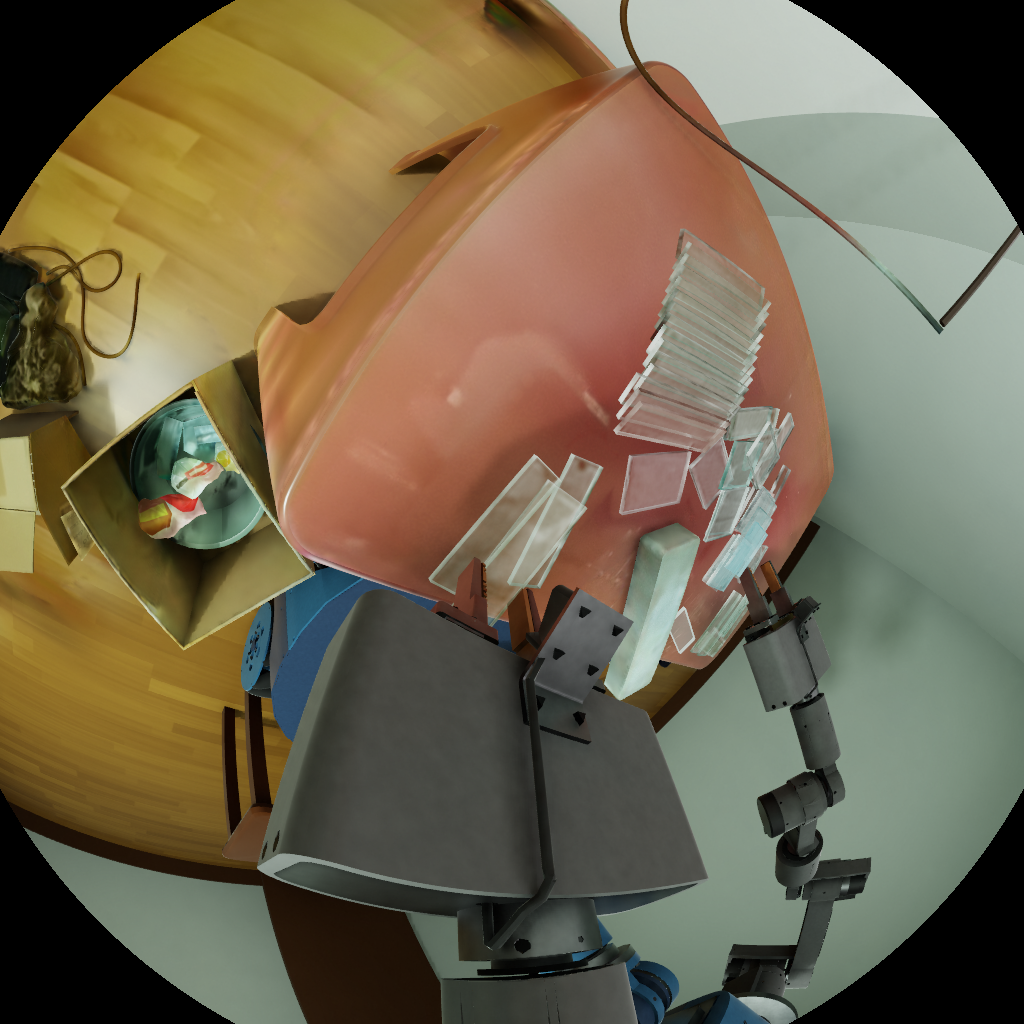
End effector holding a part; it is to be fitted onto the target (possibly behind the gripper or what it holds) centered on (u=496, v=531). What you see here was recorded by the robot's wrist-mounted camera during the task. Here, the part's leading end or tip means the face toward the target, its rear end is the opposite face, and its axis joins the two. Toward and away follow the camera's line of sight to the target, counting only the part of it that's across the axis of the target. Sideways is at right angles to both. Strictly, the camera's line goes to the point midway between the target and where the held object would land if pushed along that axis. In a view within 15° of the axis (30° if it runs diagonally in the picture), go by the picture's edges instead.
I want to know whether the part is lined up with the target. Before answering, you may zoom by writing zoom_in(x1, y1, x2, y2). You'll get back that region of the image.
zoom_in(360, 340, 680, 660)
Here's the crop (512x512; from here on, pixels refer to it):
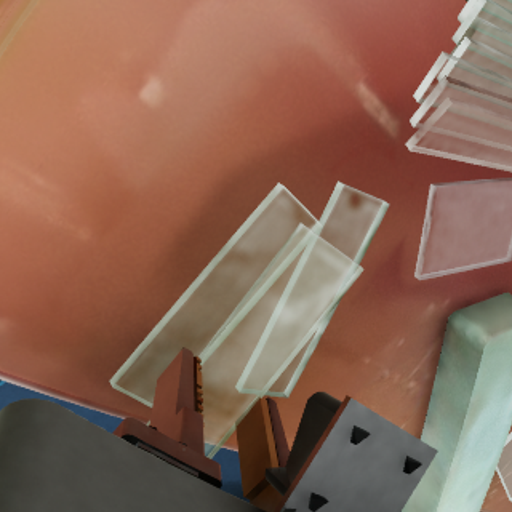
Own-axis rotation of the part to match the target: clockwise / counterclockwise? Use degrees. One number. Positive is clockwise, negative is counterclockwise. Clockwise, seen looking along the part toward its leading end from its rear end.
7
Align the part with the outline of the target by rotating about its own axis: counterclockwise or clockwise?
Clockwise
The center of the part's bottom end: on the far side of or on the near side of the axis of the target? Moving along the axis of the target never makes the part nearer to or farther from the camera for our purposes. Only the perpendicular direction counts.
Far side
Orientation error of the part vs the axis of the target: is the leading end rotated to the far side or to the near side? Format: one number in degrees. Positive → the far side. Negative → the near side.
18
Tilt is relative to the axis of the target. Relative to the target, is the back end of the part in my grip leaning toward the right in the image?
No
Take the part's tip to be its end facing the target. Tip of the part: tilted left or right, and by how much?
Right by 9°
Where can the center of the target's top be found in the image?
(219, 305)
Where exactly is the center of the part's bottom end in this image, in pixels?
(245, 354)
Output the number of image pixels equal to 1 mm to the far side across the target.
2.2
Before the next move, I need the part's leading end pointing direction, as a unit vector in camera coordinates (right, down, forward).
[-0.16, -0.33, 0.93]
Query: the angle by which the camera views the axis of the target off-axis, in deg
40°
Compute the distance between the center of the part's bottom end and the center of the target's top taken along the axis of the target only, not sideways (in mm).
20.2 mm
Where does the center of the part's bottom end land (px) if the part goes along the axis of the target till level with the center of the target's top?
(220, 324)
